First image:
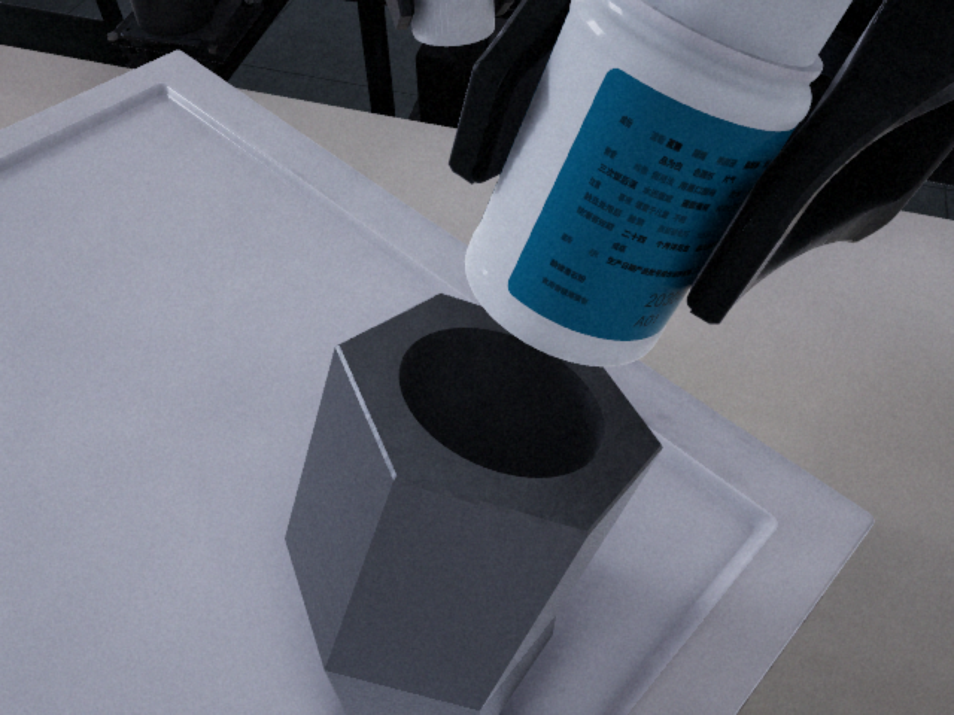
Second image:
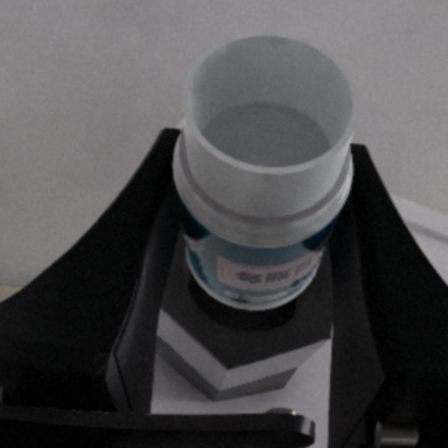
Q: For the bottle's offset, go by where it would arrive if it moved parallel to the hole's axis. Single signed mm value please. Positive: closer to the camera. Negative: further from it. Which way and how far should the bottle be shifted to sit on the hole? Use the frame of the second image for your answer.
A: -2.6
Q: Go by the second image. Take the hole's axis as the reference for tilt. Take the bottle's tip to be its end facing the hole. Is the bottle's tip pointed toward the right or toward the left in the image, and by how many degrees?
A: Toward the right, 3°
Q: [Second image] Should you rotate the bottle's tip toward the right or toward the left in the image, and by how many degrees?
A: Toward the left, 3°
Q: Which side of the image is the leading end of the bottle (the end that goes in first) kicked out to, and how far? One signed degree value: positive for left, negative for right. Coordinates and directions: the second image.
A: -3°
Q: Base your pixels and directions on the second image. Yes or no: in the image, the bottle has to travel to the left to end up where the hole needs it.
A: No
